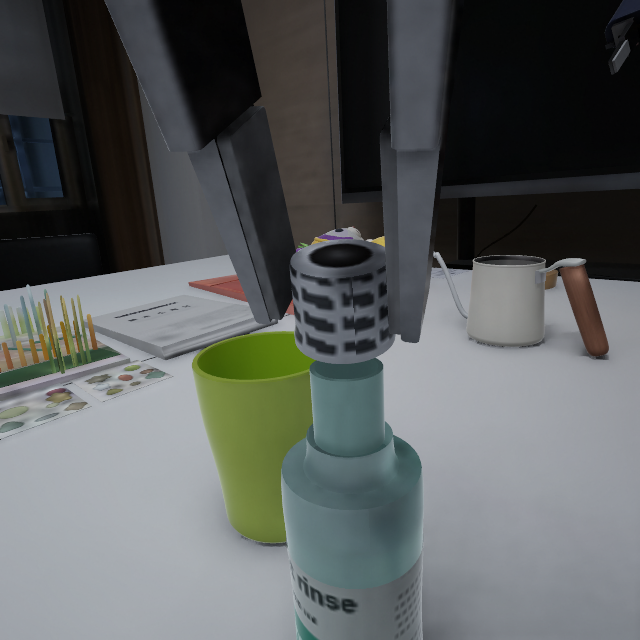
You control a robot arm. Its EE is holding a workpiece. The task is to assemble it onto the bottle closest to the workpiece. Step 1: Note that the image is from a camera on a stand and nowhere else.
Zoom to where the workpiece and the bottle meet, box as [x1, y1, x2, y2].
[260, 200, 480, 420]
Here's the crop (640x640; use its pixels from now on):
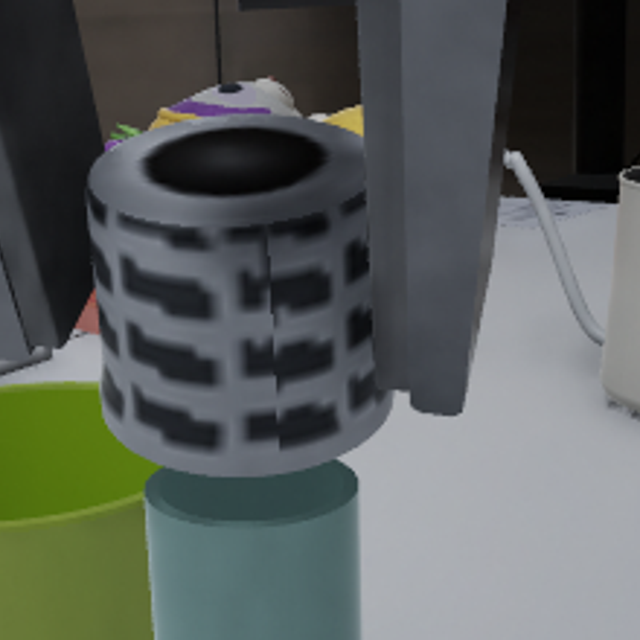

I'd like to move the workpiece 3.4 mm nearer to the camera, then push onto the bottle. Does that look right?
Not yet. Tilt the workpiece's tail end 14° further from the camera, pivoting on its lower end. Then make that move, and push it straight on.
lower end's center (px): (246, 391)
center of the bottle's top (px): (250, 483)
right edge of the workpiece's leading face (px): (393, 384)
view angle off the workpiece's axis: 58°
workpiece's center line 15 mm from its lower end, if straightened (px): (239, 234)
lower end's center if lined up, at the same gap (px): (247, 403)
